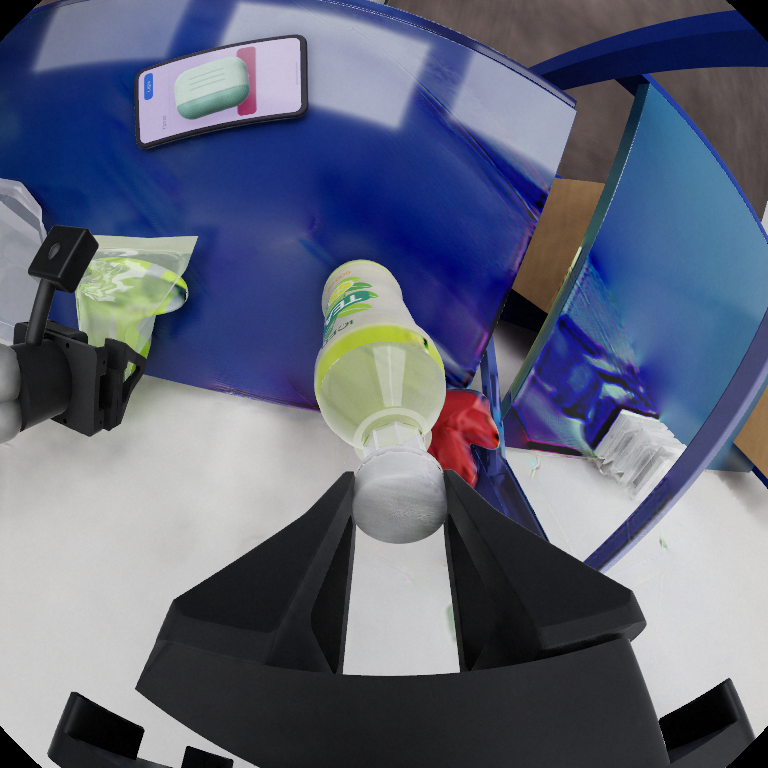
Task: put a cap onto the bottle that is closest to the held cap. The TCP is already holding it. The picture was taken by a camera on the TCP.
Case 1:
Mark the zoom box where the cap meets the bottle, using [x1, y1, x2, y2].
[320, 390, 460, 530]
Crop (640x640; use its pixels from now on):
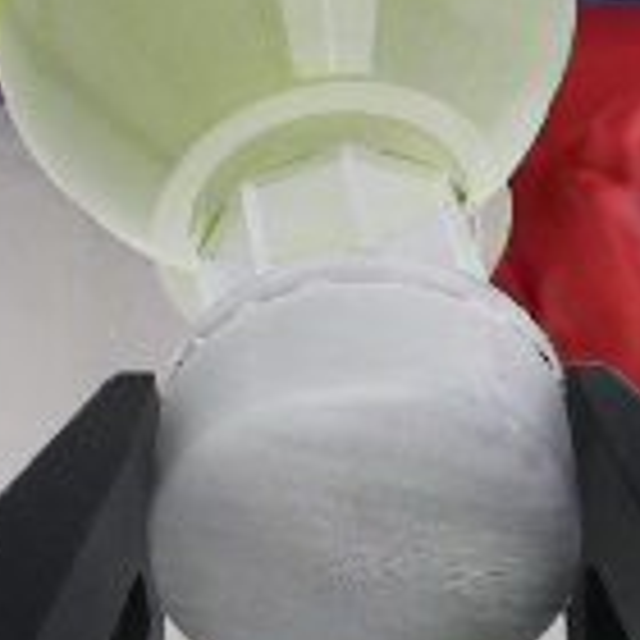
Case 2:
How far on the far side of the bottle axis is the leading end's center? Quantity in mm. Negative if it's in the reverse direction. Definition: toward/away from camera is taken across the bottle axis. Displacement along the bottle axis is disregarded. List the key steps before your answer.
Leading end at (363, 422), bottle at (361, 348)
Gap along the axis ≈ 11.0 mm
Pushed straight on, it lands at (340, 322)
Its miss has a component of 30.2 px towards the camera
Scale that way ≈ 8.48 px/mm
Offset = 30.2 / 8.48 = 3.6 mm
Answer: -3.6
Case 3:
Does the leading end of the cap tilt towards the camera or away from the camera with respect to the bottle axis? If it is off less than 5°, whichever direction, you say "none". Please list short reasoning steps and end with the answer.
If it were straight, the cap would be seen about 49° from end-on
It's seen about 38° from end-on
Its back end leans 49 - 38 = 11° towards the camera, so its leading end points away from the camera
Answer: away
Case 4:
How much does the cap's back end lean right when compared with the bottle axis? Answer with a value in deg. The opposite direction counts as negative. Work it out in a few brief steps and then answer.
Leading end at (363, 422)
10 mm back along its center line: (364, 509)
If it were straight, that would be at (387, 524)
The difference has a component of 19.6 px left
At about 14.13 px/mm, that's 19.6 / 14.13 = 1.4 mm
Its back end leans asin(1.4 / 10) = 8° that way, so its leading end points right
Answer: -8
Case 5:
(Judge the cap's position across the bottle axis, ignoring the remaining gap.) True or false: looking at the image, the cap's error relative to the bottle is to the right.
False
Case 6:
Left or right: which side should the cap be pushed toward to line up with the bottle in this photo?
right
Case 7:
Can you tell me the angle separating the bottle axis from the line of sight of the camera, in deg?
47°
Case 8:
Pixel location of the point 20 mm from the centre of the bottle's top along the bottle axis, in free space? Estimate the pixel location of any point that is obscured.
(408, 537)
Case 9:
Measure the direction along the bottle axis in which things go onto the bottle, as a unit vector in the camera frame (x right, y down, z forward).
[-0.14, -0.53, 0.84]
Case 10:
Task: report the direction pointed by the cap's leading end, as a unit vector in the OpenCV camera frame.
[0.03, -0.38, 0.92]
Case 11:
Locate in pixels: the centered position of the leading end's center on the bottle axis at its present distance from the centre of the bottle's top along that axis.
(386, 447)
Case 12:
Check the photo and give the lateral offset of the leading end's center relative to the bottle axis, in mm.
3.8 mm
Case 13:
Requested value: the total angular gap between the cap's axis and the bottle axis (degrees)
14°
